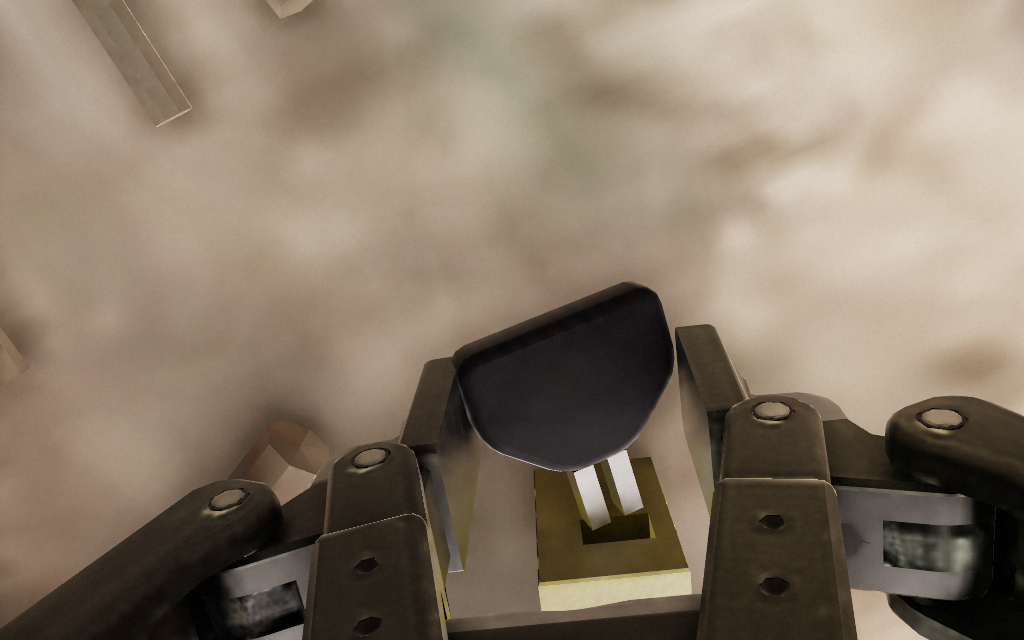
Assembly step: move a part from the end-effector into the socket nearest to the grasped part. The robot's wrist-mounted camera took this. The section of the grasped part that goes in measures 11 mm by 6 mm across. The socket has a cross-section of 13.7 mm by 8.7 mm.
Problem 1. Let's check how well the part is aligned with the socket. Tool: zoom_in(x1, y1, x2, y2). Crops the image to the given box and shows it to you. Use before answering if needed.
zoom_in(460, 300, 710, 550)
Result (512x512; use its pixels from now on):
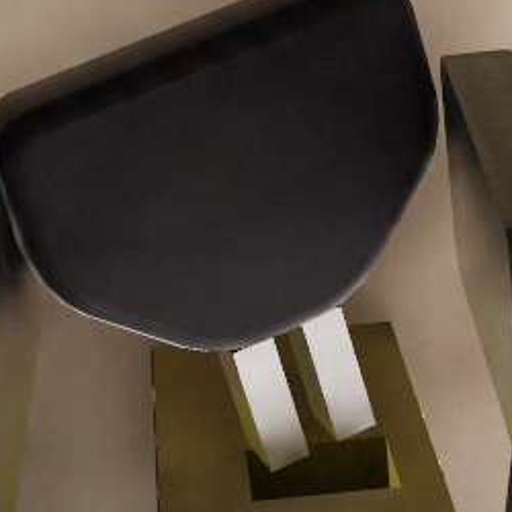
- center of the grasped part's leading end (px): (311, 434)
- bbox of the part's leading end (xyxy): [248, 397, 376, 472]
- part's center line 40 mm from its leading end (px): (191, 54)
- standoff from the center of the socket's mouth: 3 mm
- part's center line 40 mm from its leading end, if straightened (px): (274, 36)
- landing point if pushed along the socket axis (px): (313, 457)

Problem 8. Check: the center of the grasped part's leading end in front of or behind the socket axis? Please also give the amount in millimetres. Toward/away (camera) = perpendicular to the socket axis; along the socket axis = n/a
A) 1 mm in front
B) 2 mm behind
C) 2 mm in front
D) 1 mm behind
B

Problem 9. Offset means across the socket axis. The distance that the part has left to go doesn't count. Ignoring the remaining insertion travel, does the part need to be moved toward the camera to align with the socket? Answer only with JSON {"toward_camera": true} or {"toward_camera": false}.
{"toward_camera": true}

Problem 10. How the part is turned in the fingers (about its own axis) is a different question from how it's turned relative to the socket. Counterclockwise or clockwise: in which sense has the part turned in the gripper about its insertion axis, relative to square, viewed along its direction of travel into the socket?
Counterclockwise

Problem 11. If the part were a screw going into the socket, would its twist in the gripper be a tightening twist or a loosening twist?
It would be a loosening twist of 20 degrees.

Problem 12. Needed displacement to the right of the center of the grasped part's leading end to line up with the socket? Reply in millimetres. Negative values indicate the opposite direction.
1

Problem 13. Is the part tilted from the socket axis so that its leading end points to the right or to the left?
right

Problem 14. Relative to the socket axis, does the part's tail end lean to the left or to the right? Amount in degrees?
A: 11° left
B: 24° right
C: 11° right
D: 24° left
A

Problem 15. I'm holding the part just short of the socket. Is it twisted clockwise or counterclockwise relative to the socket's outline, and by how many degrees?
Counterclockwise, 17 degrees.
